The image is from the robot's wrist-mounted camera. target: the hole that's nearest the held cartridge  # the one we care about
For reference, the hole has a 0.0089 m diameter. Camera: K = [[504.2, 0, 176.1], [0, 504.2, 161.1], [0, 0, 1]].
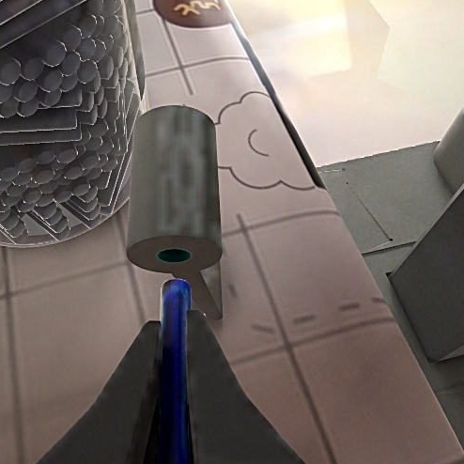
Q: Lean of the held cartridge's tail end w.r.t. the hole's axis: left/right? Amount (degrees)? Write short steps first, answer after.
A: Leading end at (175, 285)
30 mm back along its center line: (175, 411)
If it were straight, that would be at (175, 421)
The difference has a component of 0.4 px left
At about 4.78 px/mm, that's 0.4 / 4.78 = 0.1 mm
Its tail end leans asin(0.1 / 30) = 0° that way
So: 0°
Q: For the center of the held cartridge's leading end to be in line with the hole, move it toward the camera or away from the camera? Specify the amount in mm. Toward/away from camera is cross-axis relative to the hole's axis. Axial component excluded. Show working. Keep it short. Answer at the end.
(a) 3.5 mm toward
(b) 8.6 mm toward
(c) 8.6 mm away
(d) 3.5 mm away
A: Leading end at (175, 285), hole at (174, 255)
Gap along the axis ≈ 11.7 mm
Pushed straight in, it lands at (175, 242)
Its miss has a component of 13.2 px toward the camera
Scale that way ≈ 1.54 px/mm
Offset = 13.2 / 1.54 = 8.6 mm
So: c
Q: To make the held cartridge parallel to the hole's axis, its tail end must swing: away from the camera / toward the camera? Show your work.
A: If it were straight, the held cartridge would be seen about 70° from end-on
It's seen about 56° from end-on
Its tail end leans 70 - 56 = 14° toward the camera, so its leading end points away from the camera
So: Away
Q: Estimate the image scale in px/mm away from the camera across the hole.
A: 1.5
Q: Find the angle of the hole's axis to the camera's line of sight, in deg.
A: 67°
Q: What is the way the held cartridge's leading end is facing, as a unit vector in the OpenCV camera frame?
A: [0.00, -0.66, 0.75]
